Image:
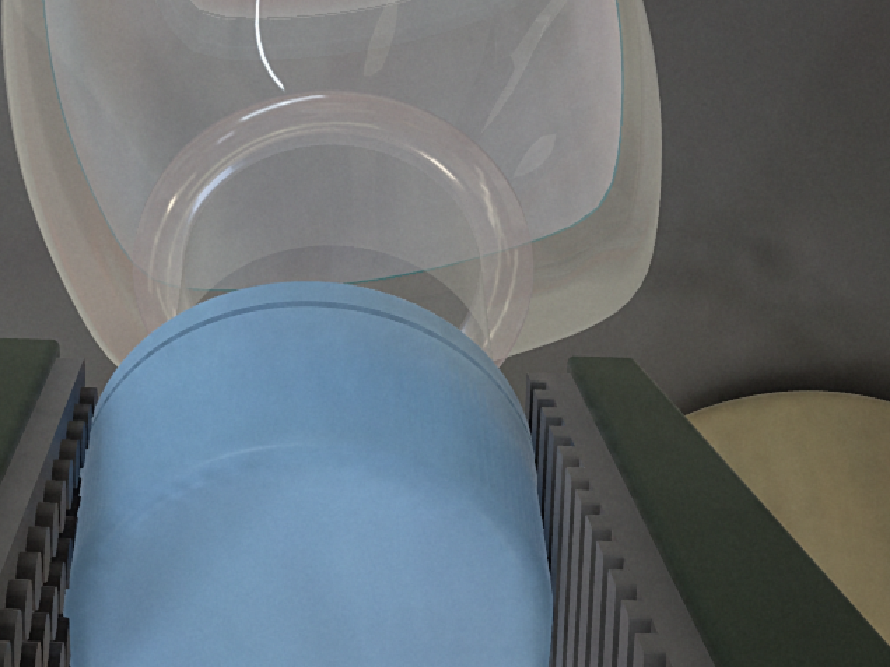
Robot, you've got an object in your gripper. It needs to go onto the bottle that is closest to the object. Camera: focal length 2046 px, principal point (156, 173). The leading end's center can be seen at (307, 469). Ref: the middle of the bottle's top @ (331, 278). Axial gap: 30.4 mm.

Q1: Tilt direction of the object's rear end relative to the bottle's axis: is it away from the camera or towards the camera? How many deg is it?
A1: Away, 1°
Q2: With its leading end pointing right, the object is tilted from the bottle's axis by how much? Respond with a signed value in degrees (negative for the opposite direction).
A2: -1
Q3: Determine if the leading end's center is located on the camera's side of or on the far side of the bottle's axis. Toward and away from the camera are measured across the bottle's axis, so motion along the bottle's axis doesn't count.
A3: Camera's side
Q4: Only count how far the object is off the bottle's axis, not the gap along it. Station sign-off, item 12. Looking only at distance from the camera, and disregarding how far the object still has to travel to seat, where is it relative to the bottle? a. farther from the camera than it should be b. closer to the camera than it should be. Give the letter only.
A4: b
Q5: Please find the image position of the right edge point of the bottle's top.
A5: (535, 282)
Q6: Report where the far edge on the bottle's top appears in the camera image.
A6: (328, 446)
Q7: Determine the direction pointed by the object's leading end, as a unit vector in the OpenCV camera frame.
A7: [0.07, -0.47, 0.88]
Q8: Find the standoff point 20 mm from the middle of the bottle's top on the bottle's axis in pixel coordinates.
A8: (330, 409)
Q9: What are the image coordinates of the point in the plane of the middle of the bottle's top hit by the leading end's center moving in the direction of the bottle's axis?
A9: (312, 260)
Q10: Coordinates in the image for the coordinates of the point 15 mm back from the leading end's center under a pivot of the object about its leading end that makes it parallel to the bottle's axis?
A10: (304, 605)
